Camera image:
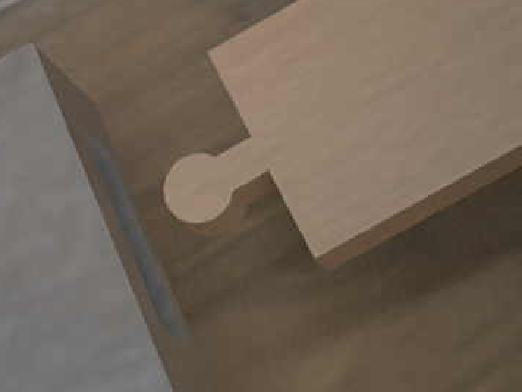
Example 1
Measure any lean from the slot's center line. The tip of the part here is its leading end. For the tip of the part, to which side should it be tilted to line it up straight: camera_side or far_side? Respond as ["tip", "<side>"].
["tip", "far_side"]
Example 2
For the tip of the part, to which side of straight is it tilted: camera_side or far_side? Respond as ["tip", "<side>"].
["tip", "camera_side"]
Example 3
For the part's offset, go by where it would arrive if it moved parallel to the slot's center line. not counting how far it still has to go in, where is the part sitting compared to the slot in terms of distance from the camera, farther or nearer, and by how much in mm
farther, 4 mm
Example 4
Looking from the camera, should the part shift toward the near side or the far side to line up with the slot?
Near side
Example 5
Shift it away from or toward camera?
Toward
